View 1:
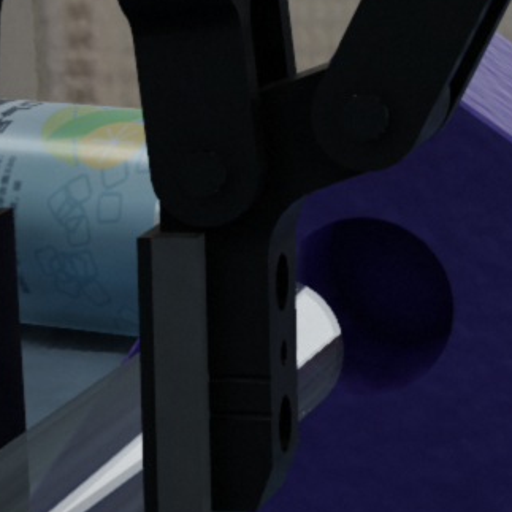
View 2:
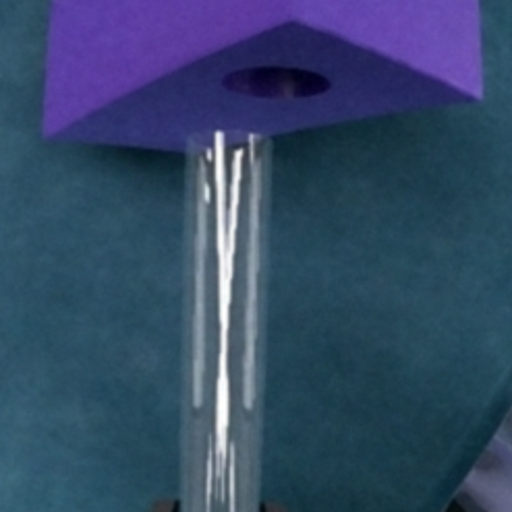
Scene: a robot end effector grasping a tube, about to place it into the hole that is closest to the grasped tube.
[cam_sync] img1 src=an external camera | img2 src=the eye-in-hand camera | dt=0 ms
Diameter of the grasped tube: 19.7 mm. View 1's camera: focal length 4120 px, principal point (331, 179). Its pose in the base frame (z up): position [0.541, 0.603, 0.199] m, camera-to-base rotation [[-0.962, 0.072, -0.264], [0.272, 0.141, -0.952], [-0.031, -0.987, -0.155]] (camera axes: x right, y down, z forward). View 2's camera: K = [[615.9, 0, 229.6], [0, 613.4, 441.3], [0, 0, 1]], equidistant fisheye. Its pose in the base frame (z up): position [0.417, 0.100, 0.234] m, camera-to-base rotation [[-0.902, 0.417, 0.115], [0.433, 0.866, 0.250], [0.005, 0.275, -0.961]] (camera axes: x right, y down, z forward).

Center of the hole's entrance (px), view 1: (364, 306)
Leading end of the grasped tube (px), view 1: (272, 347)
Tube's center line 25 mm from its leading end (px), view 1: (231, 380)
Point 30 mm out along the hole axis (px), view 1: (321, 349)
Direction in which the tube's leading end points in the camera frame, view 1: [0.20, -0.13, 0.97]
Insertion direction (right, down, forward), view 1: [0.19, -0.16, 0.97]
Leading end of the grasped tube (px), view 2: (229, 139)
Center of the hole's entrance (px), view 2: (275, 83)
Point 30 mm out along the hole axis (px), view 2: (273, 208)
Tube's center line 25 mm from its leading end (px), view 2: (226, 244)
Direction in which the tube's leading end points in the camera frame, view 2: [0.03, -0.97, -0.25]
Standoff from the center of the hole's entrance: 13.4 mm
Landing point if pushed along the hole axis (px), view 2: (230, 85)
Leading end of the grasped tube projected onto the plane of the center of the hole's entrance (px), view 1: (293, 328)

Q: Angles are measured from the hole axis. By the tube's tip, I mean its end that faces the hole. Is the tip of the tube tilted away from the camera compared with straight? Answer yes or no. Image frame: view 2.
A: yes

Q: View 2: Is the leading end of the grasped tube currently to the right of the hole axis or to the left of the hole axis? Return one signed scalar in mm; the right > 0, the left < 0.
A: -10.2

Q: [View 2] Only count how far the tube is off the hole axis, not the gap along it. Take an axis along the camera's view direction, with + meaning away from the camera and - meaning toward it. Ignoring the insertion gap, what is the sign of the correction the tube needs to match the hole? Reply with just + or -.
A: -

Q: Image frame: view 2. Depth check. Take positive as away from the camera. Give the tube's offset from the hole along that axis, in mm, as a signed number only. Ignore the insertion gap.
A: +2.7

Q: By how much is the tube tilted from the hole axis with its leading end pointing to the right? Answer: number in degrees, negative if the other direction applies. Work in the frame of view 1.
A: 0.3
